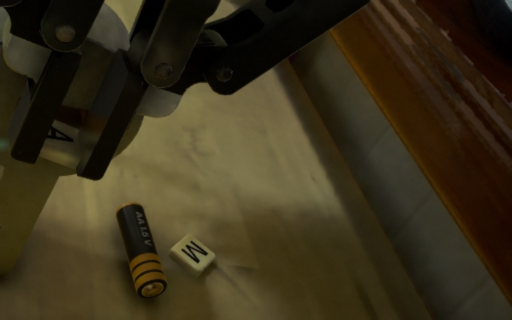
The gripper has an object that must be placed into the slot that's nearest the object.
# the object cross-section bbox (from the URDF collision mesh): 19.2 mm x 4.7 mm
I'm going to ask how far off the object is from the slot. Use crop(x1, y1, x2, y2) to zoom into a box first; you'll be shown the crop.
crop(0, 60, 110, 170)
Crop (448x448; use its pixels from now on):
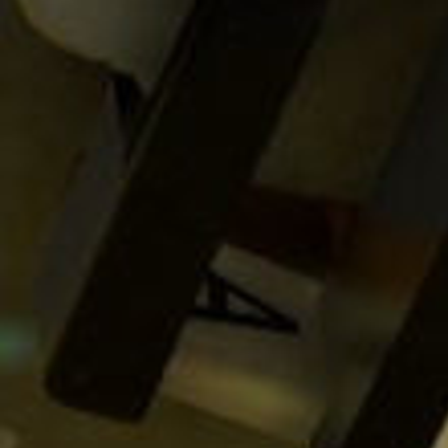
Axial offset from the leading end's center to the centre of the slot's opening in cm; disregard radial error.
0.31 cm
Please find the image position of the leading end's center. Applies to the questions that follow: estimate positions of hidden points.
[220, 262]
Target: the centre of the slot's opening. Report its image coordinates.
[225, 210]
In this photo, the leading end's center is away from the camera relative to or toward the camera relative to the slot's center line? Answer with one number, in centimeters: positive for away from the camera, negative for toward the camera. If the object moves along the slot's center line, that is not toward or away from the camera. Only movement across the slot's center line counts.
0.30
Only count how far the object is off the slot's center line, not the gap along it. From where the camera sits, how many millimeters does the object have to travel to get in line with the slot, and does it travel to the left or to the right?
0.7 mm, to the right
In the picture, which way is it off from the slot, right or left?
left
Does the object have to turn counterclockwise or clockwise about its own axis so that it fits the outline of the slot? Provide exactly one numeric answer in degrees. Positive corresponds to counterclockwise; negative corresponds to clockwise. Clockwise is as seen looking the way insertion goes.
11.1
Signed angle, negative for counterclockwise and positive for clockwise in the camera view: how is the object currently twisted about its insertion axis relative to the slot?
11.1°
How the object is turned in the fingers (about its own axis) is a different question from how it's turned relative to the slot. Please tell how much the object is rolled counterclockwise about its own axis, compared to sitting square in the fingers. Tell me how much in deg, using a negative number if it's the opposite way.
-6.0
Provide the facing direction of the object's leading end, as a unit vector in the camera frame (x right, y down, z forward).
[-0.29, -0.57, 0.77]
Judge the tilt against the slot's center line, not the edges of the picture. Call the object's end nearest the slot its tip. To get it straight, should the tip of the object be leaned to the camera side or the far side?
Lean it 6.1° to the camera side.
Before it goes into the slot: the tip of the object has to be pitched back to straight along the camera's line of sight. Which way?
Toward the lens
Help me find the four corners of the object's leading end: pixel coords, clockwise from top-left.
[123, 195], [338, 284], [311, 325], [97, 239]
